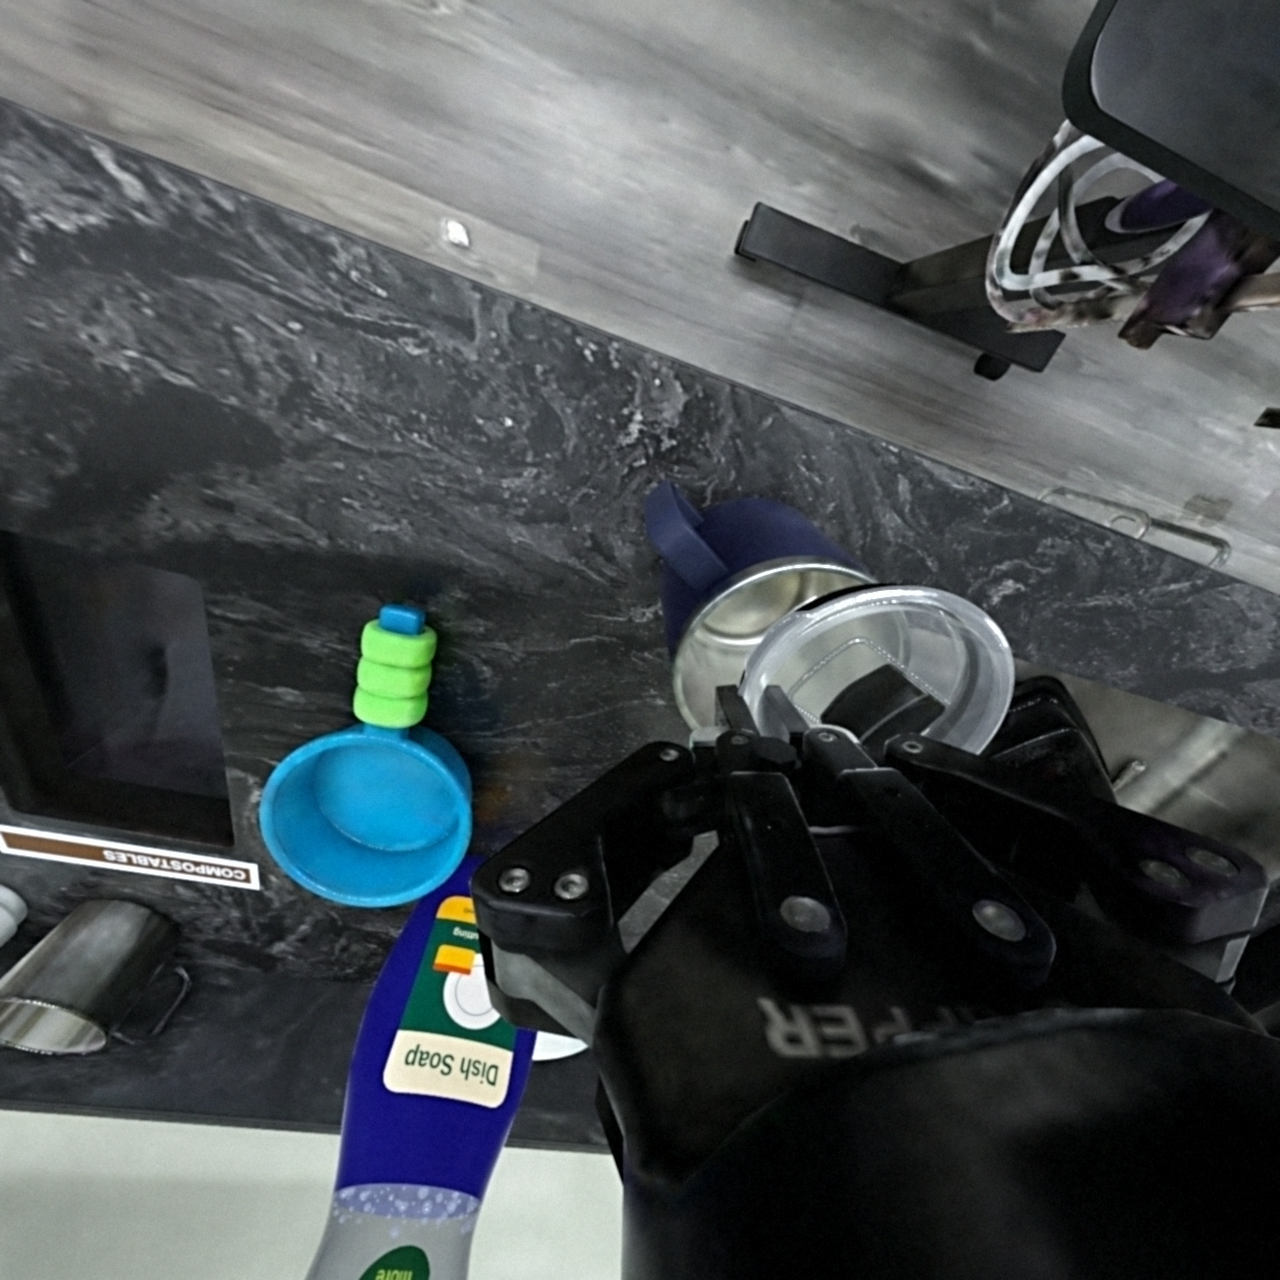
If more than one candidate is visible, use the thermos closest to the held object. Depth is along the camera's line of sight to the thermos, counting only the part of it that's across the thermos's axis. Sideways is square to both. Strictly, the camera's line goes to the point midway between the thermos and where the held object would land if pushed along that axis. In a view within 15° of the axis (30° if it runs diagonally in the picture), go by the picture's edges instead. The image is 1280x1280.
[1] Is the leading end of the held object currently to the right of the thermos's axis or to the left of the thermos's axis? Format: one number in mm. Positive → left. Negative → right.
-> -16.0
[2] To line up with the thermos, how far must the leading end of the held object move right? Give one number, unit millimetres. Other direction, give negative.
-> -16.0
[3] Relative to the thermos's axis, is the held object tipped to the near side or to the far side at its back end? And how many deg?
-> near side, 2°
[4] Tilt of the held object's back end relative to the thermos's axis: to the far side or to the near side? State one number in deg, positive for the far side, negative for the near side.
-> -2
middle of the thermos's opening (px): (791, 675)
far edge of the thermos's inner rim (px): (835, 743)
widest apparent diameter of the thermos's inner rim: 229 px
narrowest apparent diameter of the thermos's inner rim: 177 px
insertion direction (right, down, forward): [-0.03, -0.50, 0.87]
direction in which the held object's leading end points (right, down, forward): [-0.01, -0.47, 0.88]
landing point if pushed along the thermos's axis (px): (840, 671)
